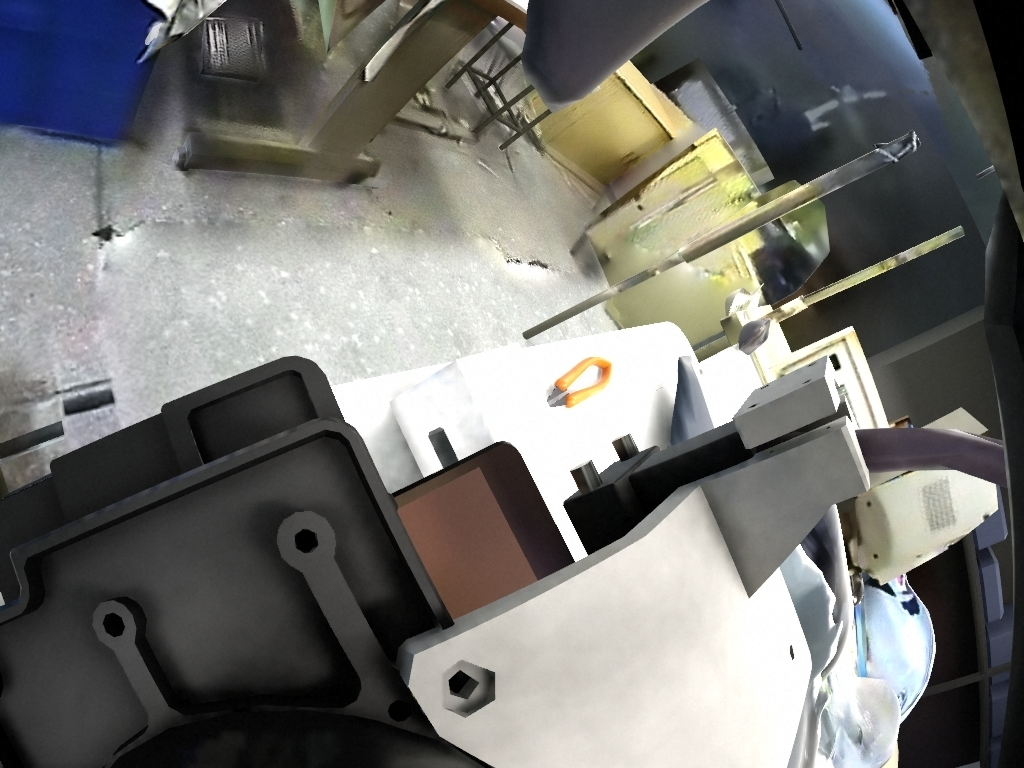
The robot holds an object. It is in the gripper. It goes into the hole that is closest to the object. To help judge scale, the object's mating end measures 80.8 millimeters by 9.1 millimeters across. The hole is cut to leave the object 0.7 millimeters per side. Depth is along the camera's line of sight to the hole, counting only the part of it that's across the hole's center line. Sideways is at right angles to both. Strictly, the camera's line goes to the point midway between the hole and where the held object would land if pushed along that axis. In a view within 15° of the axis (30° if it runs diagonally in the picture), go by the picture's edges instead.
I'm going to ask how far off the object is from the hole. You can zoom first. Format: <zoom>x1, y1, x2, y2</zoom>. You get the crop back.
<zoom>330, 278, 820, 768</zoom>
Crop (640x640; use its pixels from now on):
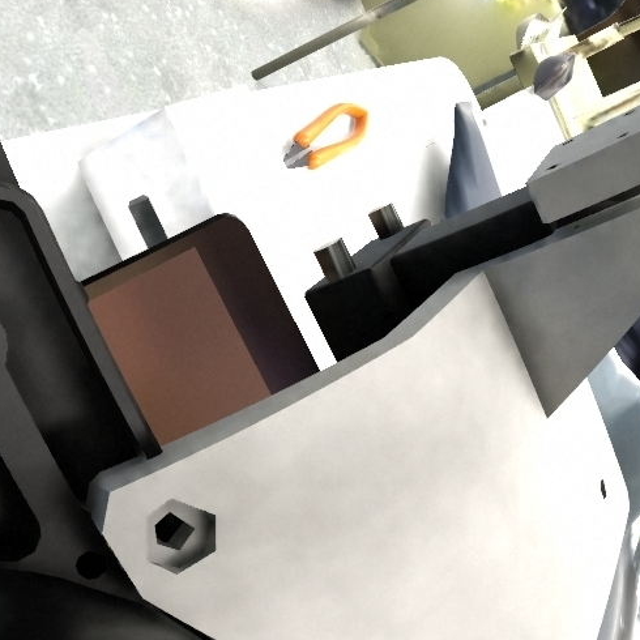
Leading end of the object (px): (292, 330)
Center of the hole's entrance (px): (191, 311)
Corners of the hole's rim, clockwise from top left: (126, 203), (146, 192), (257, 416), (234, 420)
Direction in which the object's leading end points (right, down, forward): [0.64, -0.25, 0.72]
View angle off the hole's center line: 46 degrees
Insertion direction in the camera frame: [0.54, -0.21, 0.82]
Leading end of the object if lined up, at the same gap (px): (188, 313)
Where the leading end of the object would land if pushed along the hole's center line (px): (294, 328)
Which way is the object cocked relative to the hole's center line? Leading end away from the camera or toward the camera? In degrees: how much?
8 degrees toward
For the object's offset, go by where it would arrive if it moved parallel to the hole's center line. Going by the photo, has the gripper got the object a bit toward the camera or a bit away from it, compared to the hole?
A bit toward the camera, 30 mm.
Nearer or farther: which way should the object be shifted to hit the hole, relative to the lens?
Farther
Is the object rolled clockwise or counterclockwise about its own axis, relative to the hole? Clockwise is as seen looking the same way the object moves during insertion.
Counterclockwise
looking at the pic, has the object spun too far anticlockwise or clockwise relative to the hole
anticlockwise
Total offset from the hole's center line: 38 mm
